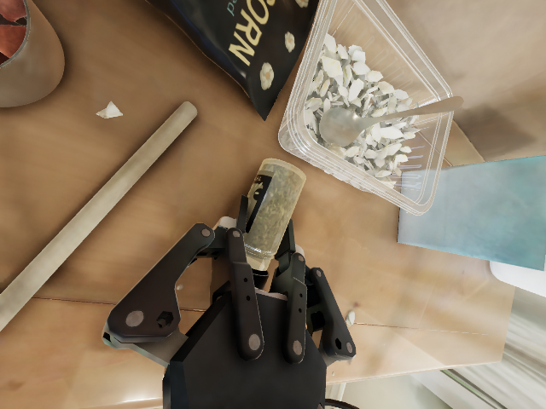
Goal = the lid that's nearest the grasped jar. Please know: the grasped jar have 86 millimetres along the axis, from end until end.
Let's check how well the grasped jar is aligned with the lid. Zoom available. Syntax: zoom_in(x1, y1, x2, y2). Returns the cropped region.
zoom_in(120, 130, 310, 320)
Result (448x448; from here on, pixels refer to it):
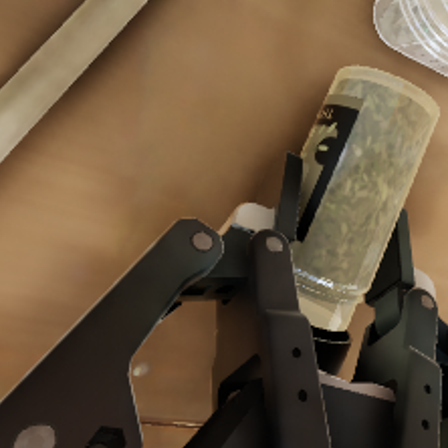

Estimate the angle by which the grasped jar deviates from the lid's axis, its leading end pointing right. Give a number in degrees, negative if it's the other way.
-1

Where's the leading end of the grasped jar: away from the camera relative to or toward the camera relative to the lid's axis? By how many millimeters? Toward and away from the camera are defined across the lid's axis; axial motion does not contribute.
Can't tell exactly from this view: probably between 9.0 mm toward and 5.0 mm away. I'd look again from closer, or from another side.

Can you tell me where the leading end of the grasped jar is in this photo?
(298, 306)

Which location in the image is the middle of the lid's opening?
(293, 315)

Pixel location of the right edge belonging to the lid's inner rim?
(349, 337)

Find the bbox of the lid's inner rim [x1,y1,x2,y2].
[235, 291, 348, 341]

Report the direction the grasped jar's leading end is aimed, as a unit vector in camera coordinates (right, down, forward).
[-0.38, 0.92, -0.12]

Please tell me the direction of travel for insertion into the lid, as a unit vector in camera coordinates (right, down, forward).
[-0.37, 0.92, -0.14]

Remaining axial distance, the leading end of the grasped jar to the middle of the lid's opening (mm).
2.5 mm

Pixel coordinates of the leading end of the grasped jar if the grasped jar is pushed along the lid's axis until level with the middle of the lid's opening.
(295, 313)

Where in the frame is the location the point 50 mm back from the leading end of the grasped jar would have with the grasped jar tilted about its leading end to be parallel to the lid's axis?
(350, 178)
